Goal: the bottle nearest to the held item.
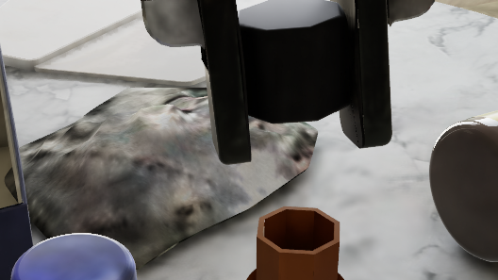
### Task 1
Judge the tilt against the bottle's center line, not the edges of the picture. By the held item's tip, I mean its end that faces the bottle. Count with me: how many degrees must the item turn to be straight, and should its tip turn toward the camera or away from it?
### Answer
4.2 degrees, away from the camera.

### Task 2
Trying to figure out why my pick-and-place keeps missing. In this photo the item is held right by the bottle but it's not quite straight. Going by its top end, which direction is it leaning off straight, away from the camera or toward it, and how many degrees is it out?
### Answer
Away from the camera, 4.2°

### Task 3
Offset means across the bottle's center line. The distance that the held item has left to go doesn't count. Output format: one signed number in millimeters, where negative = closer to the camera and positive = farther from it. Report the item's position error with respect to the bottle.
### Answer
-2.0

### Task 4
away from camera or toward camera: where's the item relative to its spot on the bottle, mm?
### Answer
toward camera, 2.0 mm

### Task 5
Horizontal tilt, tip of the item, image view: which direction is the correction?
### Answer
Left

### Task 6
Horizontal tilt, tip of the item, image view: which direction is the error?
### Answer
Right

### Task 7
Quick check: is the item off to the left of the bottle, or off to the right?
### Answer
It's off to the left.
